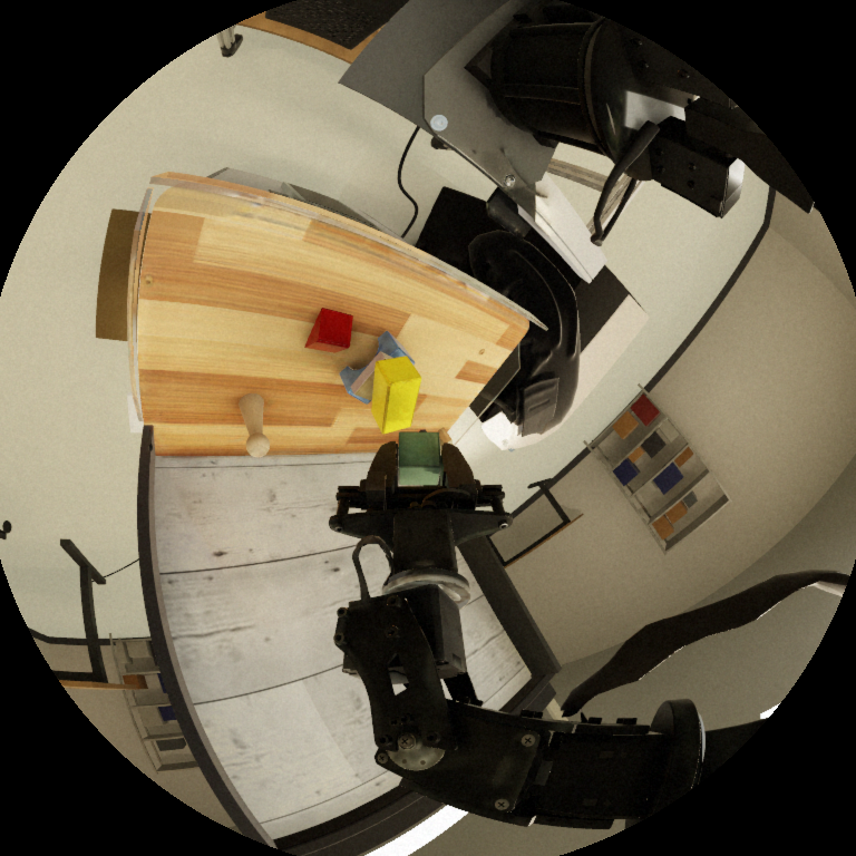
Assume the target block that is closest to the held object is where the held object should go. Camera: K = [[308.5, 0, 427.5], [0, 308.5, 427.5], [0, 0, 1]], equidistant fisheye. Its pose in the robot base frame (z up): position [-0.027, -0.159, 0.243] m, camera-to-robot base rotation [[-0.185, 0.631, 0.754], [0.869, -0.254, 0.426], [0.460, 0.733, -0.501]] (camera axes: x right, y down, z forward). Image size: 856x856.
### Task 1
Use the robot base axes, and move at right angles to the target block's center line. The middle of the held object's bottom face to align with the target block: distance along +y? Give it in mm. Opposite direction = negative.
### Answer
+0.7
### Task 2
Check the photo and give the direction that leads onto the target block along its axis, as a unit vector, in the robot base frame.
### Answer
[0.00, 0.00, -1.00]
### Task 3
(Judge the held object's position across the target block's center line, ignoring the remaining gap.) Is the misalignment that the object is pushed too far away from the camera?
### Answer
Yes
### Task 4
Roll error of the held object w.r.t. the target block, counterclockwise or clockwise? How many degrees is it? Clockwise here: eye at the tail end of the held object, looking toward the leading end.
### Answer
counterclockwise, 7.8°
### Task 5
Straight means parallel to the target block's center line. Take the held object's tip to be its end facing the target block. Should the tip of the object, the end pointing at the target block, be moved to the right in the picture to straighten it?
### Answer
No
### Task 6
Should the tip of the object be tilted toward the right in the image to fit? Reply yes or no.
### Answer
no
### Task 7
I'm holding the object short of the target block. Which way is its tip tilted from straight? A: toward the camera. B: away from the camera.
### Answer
B
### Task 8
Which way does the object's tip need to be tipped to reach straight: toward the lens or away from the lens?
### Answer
Toward the lens, by 9.3°.
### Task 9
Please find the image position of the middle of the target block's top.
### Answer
[401, 408]
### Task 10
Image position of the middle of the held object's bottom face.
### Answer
[418, 442]
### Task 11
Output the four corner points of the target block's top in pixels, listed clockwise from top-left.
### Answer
[389, 385], [423, 377], [411, 427], [382, 435]
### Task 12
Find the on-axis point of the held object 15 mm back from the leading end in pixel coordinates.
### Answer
[418, 459]
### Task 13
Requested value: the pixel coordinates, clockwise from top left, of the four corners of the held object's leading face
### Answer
[398, 430], [439, 431], [436, 452], [399, 452]
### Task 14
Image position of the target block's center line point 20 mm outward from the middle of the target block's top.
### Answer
[412, 426]
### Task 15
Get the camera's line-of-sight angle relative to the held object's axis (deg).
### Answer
55.8°
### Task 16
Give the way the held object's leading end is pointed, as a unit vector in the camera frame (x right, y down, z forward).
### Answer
[-0.04, -0.80, 0.60]
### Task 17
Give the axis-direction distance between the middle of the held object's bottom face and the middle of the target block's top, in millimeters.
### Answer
33.1 mm
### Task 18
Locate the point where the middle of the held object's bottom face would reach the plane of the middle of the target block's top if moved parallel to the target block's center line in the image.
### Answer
[400, 411]
